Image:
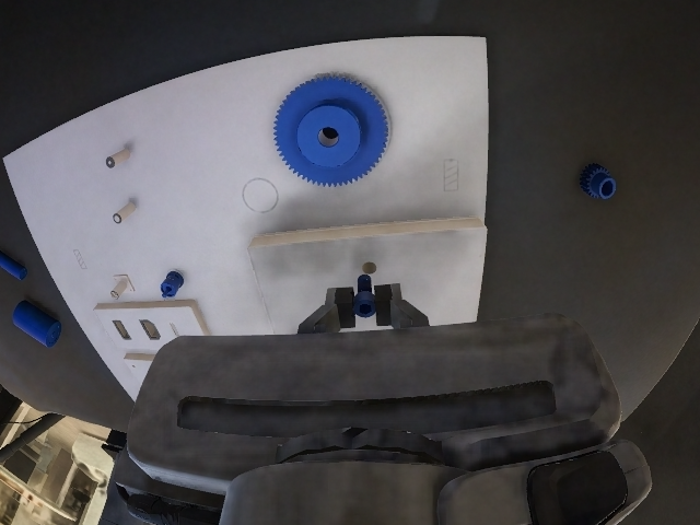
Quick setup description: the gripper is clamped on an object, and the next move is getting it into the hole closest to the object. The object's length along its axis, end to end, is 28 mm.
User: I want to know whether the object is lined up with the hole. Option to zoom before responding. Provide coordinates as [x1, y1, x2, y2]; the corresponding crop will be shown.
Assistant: [310, 230, 420, 340]
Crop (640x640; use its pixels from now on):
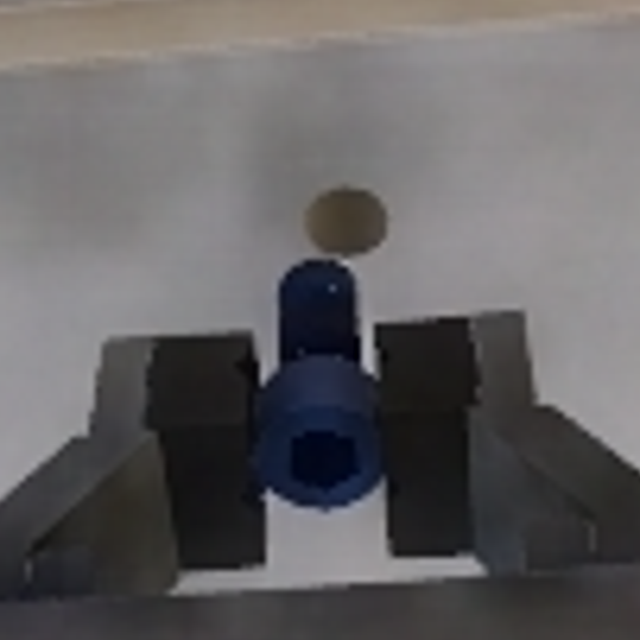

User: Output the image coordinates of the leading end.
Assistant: [317, 286]

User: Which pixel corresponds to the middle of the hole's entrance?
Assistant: [346, 223]

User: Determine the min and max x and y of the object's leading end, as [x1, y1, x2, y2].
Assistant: [278, 253, 357, 319]

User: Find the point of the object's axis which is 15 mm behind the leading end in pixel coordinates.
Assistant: [316, 374]

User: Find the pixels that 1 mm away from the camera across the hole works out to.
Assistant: 7.7

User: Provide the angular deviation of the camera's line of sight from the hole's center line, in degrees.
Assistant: 33

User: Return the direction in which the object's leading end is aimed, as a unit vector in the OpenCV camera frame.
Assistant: [0.04, -0.54, 0.84]

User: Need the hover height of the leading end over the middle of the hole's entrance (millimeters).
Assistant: 9.7

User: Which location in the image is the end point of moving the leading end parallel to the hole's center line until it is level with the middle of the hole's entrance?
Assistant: [317, 235]

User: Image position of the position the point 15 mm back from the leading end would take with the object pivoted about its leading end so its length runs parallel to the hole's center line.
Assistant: [319, 374]

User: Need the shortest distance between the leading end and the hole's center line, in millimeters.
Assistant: 3.6
